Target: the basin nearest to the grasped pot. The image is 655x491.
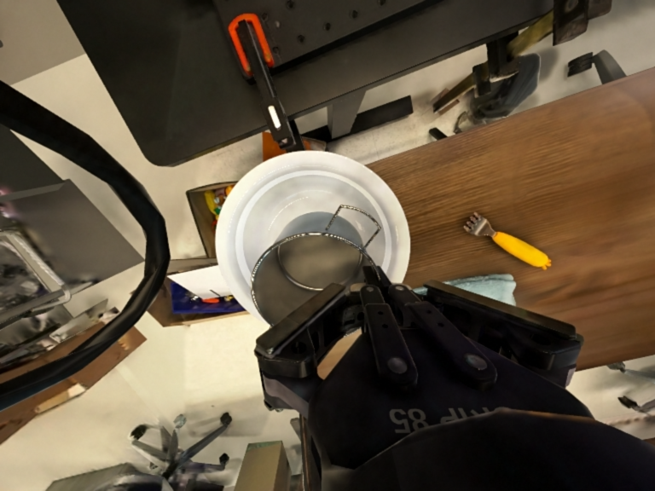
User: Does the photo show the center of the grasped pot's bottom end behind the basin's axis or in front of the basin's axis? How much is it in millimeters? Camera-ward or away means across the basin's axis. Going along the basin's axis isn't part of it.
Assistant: in front, 4.9 mm
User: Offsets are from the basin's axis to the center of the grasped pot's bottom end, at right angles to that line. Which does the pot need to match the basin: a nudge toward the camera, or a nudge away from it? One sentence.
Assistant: It needs a nudge away from the camera.
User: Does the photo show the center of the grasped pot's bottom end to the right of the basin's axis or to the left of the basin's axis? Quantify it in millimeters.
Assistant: right, 8.0 mm
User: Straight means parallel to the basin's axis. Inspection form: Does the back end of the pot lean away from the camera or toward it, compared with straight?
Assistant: The back end leans 6° away from the camera.
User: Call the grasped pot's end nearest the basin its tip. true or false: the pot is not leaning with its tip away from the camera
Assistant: true
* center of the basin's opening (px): (312, 253)
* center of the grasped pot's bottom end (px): (320, 254)
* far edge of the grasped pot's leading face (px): (313, 290)
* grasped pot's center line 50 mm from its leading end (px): (317, 281)
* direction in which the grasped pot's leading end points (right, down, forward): [0.01, -0.40, 0.92]
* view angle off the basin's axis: 20 degrees
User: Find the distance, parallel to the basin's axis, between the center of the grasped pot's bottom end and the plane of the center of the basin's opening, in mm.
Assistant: Hard to tell at this size: about 0 to 23 mm. A closer look would help.
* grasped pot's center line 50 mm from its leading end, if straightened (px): (317, 275)
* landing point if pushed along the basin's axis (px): (320, 250)
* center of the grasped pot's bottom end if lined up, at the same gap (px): (311, 257)
